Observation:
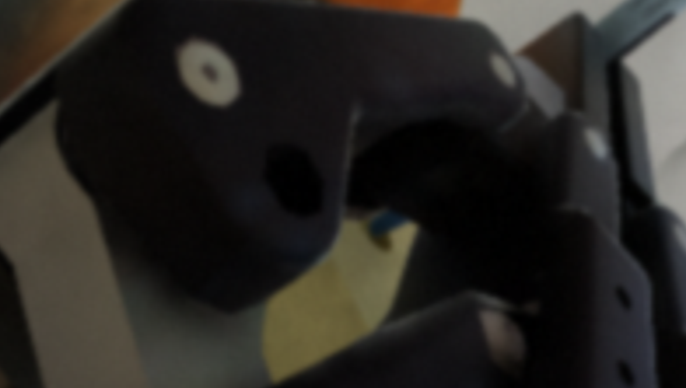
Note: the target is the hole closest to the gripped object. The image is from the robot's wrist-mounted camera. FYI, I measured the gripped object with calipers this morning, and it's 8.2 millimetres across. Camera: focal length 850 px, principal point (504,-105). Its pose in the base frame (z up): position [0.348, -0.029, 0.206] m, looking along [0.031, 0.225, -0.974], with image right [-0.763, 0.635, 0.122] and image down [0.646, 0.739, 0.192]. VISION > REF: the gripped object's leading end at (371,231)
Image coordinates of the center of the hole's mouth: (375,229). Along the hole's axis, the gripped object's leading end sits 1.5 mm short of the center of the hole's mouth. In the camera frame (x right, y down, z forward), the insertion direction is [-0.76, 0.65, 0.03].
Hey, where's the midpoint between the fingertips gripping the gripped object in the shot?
(564,74)
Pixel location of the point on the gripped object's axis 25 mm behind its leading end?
(469,152)
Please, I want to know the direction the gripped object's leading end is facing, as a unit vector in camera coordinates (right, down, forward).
[-0.76, 0.64, 0.10]
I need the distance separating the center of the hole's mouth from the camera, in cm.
18.4 cm
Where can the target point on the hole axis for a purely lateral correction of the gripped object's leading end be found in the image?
(380,224)
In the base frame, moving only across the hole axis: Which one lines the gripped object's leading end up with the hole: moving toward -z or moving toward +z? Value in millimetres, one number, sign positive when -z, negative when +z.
5.4
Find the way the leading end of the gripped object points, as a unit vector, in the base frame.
[1.00, 0.01, -0.06]
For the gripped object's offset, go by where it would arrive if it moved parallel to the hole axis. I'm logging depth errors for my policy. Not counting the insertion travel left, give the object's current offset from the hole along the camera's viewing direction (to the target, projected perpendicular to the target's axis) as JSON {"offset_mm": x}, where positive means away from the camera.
{"offset_mm": -6.0}
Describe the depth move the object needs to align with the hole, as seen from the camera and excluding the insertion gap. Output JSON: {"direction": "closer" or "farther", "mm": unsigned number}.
{"direction": "farther", "mm": 6.0}
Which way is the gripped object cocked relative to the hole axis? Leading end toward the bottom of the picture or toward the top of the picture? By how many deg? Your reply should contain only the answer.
1° up
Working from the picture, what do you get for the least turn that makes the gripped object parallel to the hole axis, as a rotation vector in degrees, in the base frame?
[0, -4, 0]
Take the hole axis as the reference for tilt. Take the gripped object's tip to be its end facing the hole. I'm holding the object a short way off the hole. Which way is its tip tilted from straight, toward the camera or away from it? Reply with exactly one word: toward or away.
away
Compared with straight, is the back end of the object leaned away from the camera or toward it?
Toward the camera
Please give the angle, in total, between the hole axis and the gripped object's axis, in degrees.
4
